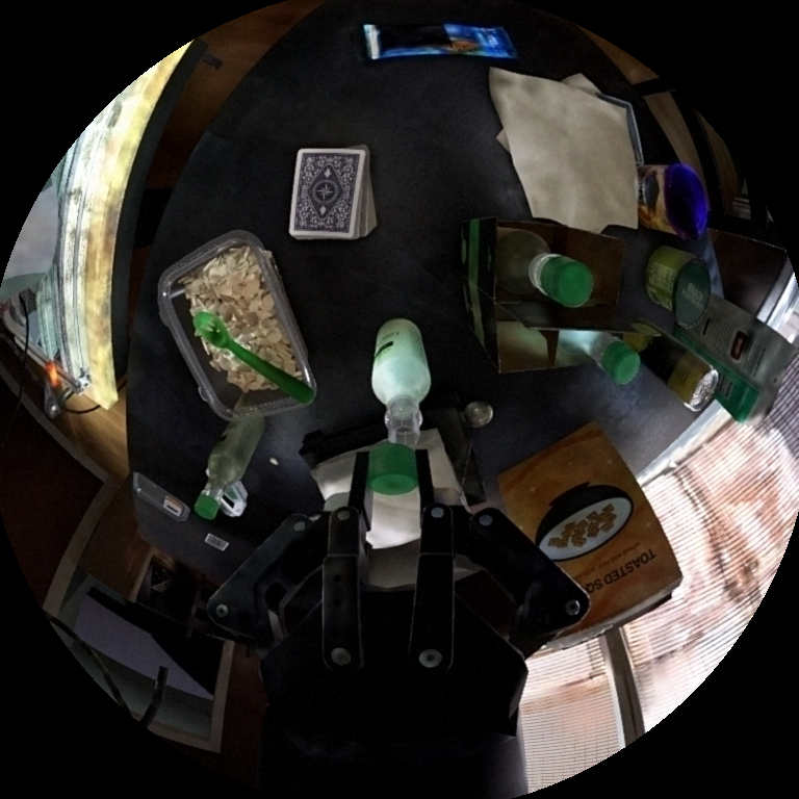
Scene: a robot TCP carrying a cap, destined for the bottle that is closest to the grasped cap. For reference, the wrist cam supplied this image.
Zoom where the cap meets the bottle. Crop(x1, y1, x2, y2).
crop(320, 320, 480, 480)
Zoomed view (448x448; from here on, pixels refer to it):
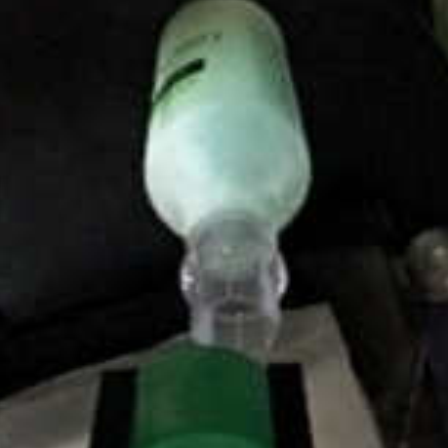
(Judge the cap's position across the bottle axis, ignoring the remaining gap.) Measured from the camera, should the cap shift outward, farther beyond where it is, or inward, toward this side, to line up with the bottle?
Outward
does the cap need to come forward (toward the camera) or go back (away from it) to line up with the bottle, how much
back, 12.9 mm
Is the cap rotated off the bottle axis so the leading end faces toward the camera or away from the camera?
toward
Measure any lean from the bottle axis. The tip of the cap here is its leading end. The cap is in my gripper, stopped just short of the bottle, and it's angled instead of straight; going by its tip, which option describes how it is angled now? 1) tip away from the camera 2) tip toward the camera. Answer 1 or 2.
2
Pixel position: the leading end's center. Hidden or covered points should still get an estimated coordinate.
[203, 379]
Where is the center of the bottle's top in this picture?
[235, 329]
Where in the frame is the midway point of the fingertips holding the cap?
[205, 401]
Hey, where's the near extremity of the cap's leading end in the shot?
[200, 340]
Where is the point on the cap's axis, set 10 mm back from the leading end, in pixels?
[203, 425]
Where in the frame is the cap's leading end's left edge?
[136, 381]
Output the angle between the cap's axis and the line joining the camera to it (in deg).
56
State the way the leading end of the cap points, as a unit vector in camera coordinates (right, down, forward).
[-0.03, -0.71, 0.71]
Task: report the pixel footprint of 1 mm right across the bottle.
4.5
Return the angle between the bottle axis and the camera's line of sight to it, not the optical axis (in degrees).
43
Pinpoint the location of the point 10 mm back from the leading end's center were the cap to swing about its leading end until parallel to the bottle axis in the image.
[203, 420]
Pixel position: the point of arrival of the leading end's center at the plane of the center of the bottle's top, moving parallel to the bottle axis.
[202, 285]
